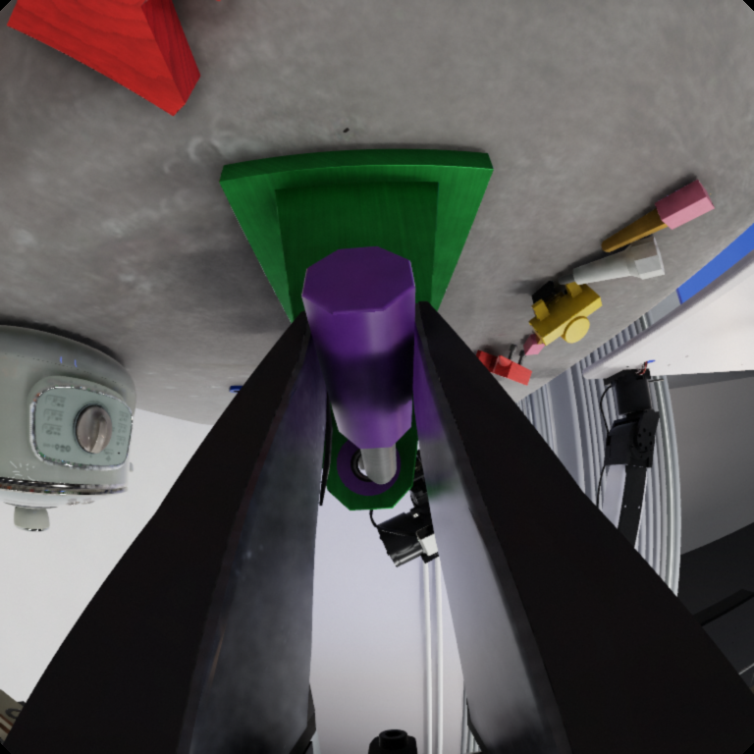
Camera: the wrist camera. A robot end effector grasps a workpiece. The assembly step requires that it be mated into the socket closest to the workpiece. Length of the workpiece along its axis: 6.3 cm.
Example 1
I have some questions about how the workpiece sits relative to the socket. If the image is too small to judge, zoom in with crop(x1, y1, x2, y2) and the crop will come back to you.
crop(310, 440, 430, 560)
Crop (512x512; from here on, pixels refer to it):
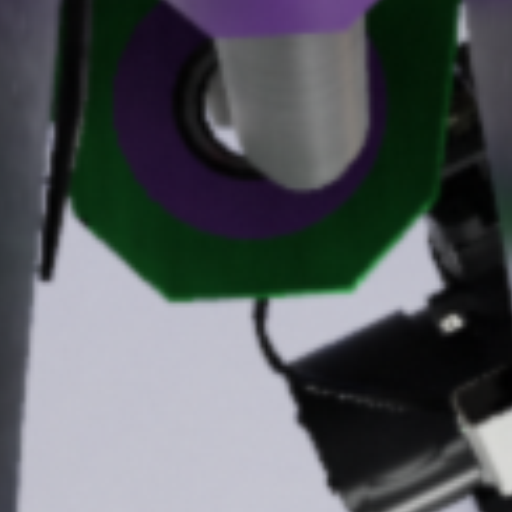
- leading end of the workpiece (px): (304, 147)
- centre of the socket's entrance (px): (250, 103)
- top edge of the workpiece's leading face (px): (305, 99)
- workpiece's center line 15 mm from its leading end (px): (291, 40)
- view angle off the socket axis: 2 deg
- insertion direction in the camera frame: [0.00, 0.25, 0.97]
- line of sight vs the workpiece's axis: 23 deg
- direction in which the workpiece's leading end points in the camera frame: [0.06, 0.62, 0.78]
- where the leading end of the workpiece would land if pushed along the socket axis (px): (303, 146)
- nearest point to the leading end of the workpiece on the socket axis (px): (248, 102)
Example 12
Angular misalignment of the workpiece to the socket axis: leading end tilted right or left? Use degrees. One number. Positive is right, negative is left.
3
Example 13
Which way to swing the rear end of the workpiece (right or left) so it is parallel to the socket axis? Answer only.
right
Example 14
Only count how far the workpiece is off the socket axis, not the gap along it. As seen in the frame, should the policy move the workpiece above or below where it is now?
Above
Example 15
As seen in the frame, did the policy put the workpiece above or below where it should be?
Below
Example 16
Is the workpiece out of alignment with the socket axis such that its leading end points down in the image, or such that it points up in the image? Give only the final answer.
down
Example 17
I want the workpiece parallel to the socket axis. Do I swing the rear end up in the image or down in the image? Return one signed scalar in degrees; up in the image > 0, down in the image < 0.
-23
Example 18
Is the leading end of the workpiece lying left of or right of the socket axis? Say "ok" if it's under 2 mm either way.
right
